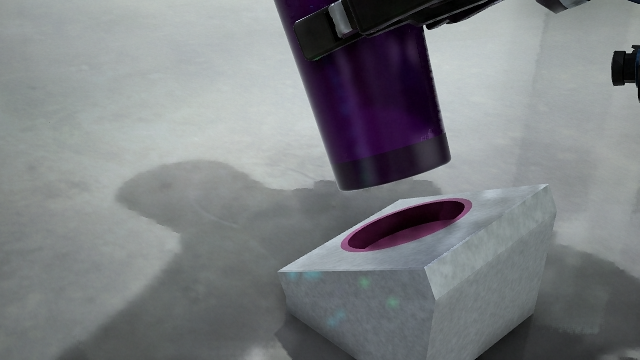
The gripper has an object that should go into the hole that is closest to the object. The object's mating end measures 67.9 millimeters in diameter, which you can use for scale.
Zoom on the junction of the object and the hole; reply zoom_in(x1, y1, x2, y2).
zoom_in(300, 30, 590, 320)
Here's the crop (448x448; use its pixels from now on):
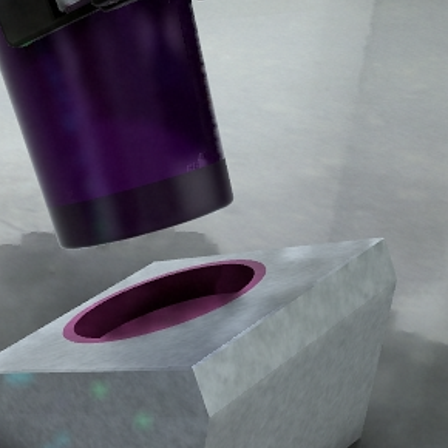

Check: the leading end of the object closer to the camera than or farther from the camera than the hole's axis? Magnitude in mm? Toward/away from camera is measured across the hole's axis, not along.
Hard to tell from this view: probably between 6.0 mm closer and 4.0 mm farther. I'd look again from closer, or from another side.

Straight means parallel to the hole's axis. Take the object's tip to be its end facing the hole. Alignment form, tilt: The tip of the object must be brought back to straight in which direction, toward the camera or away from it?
The tip must be brought back 6° away from the camera.

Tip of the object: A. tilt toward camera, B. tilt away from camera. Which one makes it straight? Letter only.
B

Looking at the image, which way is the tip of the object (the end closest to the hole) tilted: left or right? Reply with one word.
left

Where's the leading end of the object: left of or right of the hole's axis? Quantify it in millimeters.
Right, 3.2 mm

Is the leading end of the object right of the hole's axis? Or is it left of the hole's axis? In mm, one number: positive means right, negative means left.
3.2

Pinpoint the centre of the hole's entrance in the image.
[163, 299]

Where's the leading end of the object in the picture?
[147, 226]

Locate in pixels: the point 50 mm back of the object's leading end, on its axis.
[111, 96]

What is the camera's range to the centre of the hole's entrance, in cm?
48.5 cm

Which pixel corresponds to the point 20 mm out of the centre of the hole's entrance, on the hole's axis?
[146, 250]

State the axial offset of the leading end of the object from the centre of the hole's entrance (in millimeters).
28.4 mm

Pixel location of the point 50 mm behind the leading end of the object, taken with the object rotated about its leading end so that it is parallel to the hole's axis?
[104, 98]

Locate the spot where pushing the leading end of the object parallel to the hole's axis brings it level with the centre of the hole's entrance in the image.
[170, 296]
